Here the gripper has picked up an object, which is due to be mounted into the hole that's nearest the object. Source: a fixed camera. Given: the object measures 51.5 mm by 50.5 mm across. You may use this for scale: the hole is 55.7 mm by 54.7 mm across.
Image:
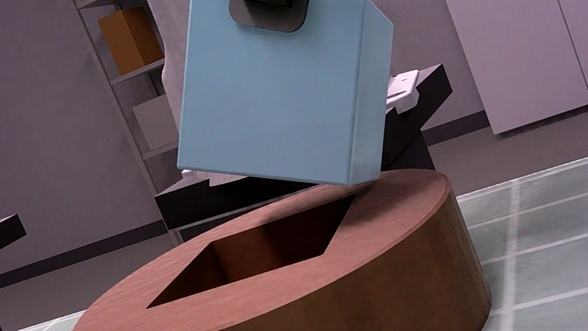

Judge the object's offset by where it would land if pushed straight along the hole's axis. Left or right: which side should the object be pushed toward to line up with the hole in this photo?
left

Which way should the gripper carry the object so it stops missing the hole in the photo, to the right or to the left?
It should carry it to the left.

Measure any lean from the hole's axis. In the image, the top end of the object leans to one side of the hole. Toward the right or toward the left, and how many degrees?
Toward the right, 27°

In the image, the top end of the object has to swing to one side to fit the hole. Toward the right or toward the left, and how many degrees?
Toward the left, 27°

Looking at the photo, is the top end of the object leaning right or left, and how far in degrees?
Right, 27°

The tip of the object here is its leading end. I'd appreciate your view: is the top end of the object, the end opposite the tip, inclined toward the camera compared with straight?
No

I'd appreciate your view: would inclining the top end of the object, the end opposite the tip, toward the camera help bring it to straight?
Yes

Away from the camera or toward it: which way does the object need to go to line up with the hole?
toward

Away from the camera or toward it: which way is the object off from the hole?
away

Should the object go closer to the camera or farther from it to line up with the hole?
Closer
